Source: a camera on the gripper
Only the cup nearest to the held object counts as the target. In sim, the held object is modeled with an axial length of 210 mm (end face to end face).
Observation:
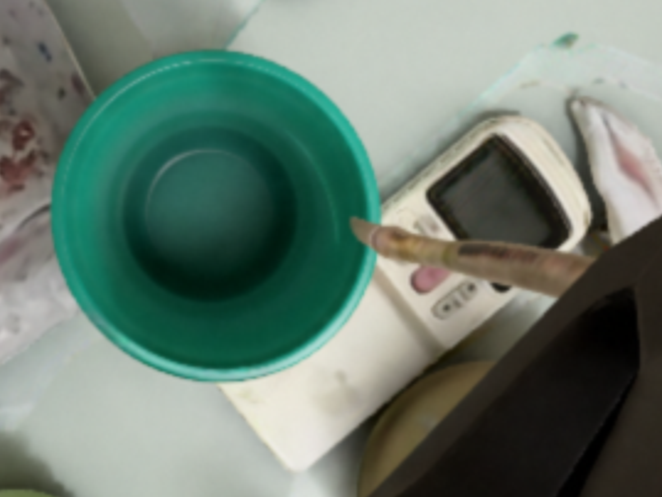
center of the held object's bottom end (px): (354, 226)
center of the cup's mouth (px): (219, 217)
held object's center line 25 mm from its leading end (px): (370, 230)
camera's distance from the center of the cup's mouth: 26.5 cm
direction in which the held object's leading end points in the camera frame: [-0.15, -0.04, 0.99]
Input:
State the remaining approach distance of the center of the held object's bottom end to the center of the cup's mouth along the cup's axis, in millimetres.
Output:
Unclear from nearly end-on: about 8 to 36 mm. A look from the side would help.
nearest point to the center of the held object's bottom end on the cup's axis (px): (220, 218)
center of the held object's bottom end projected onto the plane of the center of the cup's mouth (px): (347, 225)
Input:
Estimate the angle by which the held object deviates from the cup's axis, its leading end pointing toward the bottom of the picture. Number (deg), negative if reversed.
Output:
-1
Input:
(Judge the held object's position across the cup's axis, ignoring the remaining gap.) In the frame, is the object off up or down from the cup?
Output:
down
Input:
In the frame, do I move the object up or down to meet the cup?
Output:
up
